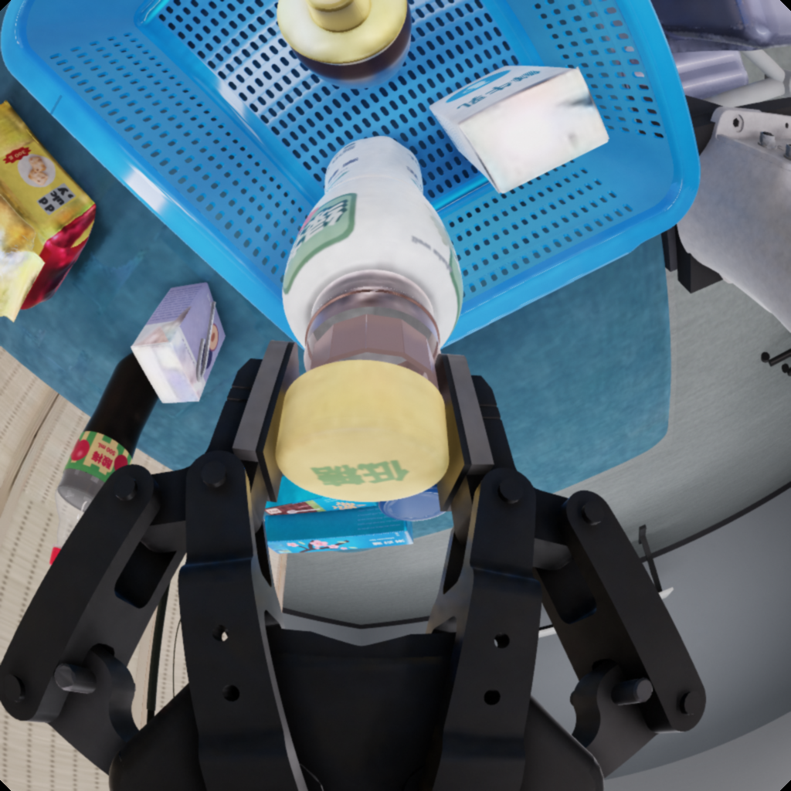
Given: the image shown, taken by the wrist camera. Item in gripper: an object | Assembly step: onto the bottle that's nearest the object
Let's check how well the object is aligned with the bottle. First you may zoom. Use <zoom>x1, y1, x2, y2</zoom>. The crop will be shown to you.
<zoom>190, 310, 500, 620</zoom>
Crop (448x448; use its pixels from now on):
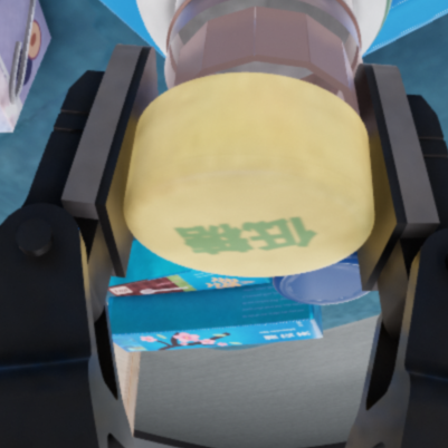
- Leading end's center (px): (251, 148)
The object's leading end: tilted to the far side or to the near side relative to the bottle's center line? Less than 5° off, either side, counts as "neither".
Near side
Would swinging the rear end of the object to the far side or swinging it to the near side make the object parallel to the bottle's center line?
Near side
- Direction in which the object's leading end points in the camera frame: [-0.01, -0.80, 0.59]
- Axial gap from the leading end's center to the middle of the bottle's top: 4.6 mm
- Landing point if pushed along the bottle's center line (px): (251, 129)
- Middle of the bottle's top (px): (264, 128)
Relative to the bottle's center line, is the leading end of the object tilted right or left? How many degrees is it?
1° right
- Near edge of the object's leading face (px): (250, 70)
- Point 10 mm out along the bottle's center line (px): (264, 172)
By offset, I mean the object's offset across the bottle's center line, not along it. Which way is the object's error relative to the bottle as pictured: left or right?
Left
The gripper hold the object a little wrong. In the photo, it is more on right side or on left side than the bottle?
Left side
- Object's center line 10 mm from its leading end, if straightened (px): (251, 195)
